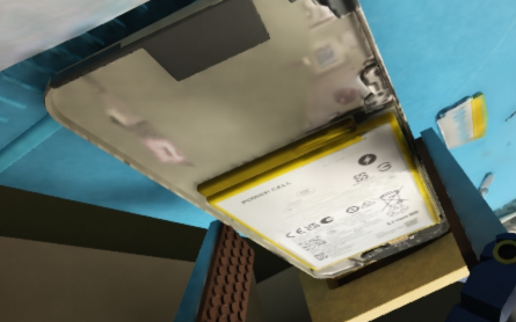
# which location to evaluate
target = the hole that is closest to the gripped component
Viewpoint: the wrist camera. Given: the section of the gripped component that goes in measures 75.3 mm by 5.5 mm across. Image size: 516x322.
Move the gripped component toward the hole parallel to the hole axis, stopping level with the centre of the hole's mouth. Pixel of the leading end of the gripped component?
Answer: (388, 255)

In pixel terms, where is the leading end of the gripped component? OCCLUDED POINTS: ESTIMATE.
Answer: (383, 253)

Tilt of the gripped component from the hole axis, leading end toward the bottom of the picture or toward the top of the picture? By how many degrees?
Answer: Down, 10°

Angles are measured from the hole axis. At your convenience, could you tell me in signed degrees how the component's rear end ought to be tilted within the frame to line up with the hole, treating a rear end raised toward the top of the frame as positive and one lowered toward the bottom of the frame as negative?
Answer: -10°

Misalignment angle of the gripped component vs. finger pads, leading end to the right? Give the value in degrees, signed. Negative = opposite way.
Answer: -2

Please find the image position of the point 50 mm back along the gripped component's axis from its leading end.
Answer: (354, 220)

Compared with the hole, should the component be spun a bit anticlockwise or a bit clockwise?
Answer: anticlockwise

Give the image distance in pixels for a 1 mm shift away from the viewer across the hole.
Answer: 1.8

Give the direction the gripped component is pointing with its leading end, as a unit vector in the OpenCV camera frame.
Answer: [0.33, 0.51, 0.80]

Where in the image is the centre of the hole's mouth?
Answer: (388, 256)

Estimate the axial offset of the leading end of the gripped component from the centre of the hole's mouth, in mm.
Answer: 8.8 mm
